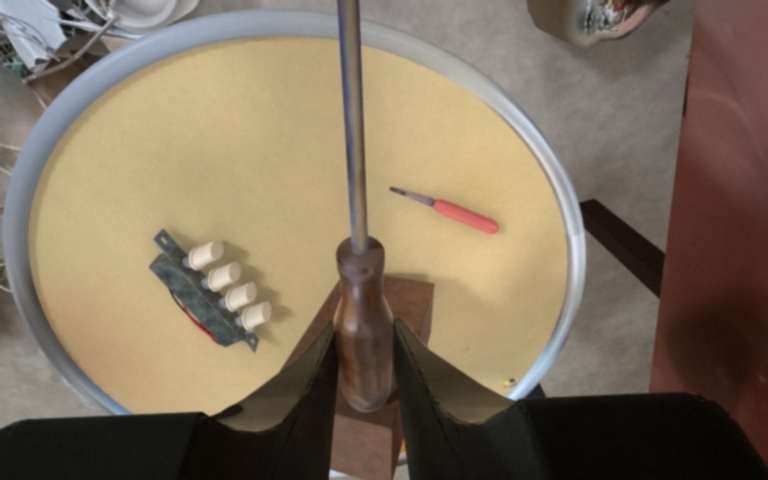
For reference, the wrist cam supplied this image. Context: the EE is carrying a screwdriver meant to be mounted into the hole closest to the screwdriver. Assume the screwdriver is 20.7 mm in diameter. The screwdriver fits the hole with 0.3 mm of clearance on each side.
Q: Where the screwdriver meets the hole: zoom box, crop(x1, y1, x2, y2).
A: crop(230, 170, 540, 480)
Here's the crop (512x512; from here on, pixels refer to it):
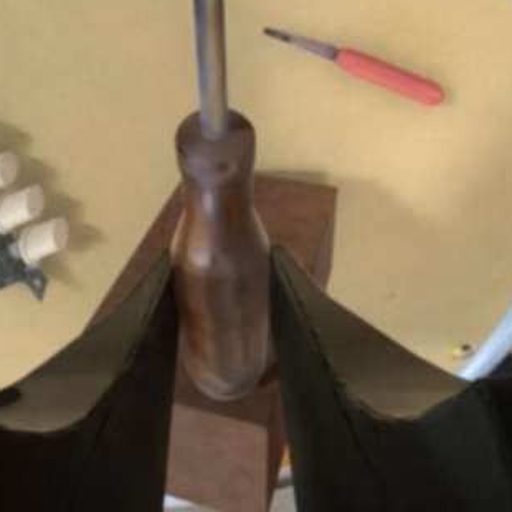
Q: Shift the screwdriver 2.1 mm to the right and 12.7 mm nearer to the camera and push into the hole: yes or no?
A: No. That move goes the wrong way. Tilt the screwdriver's tail end 11° further from the camera, pivoting on its leading end. Move the screwdriver 2.1 mm to the right and 12.7 mm further from the camera. Then guide it straight in.
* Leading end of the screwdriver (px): (226, 368)
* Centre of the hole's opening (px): (233, 342)
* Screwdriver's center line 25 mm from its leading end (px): (223, 316)
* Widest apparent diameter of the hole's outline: 76 px
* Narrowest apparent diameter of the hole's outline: 61 px
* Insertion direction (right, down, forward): [0.00, 0.87, 0.50]
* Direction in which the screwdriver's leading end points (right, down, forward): [-0.01, 0.75, 0.66]
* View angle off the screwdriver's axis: 27°
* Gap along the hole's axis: 4.9 mm
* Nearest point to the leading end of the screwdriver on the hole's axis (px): (232, 330)
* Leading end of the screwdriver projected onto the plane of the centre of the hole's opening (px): (226, 380)
